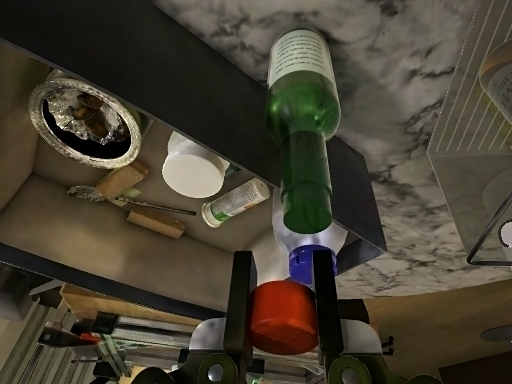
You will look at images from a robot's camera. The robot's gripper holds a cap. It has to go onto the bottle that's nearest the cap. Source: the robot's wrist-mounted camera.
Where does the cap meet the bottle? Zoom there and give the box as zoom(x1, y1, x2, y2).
zoom(170, 154, 400, 384)
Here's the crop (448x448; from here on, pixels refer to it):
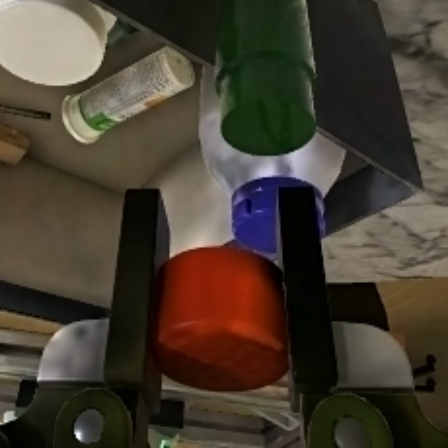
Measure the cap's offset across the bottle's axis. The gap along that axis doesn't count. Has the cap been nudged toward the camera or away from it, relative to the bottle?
Toward it
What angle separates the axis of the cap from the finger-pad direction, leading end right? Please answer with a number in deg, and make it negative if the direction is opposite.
0
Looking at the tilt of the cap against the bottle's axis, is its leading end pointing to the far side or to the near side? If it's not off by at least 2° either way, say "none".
far side
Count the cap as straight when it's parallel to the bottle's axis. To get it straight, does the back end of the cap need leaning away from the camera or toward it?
Away from the camera
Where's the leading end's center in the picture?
(220, 284)
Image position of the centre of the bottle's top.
(267, 129)
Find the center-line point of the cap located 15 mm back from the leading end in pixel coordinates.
(220, 361)
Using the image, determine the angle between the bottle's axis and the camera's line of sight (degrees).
53°
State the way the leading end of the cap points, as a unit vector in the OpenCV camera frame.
[0.08, -0.64, 0.77]
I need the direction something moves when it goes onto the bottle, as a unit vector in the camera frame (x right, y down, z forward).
[0.07, -0.74, 0.67]
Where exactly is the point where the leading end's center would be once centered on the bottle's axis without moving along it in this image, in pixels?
(276, 290)
